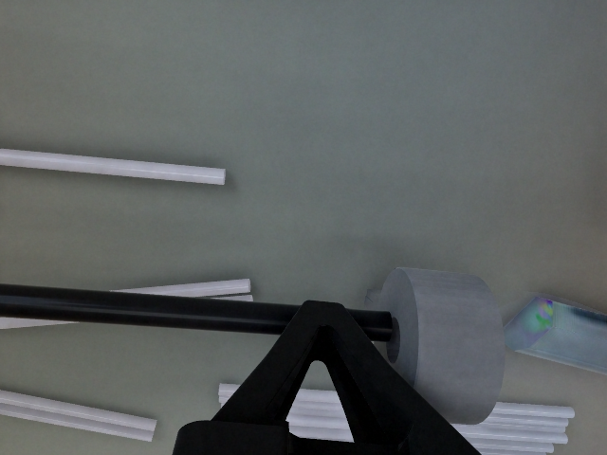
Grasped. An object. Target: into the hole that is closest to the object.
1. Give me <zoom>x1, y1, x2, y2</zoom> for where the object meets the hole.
<zoom>330, 260, 470, 400</zoom>
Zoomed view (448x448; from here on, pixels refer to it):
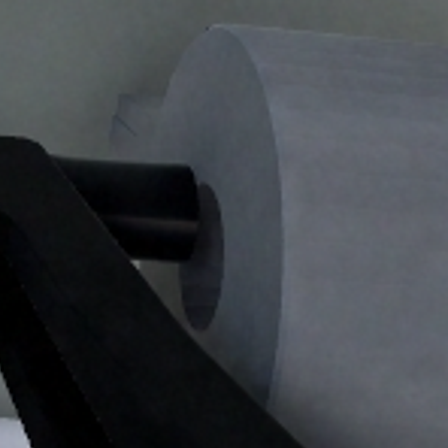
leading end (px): (183, 213)
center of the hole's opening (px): (200, 256)
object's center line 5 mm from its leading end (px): (141, 210)
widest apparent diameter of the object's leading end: 99 px
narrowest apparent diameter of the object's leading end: 29 px
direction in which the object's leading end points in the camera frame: [0.99, 0.09, 0.10]
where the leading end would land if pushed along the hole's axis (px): (185, 213)
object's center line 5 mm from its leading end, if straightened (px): (141, 209)
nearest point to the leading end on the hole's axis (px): (198, 256)
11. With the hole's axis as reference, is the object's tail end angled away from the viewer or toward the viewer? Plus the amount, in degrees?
0°
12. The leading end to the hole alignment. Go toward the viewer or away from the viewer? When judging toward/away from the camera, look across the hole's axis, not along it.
toward
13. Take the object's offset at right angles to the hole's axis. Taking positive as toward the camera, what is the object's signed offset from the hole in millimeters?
-6.2 mm
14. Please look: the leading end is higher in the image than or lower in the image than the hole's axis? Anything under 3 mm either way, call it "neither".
higher
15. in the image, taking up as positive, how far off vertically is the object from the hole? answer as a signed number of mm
+4.7 mm
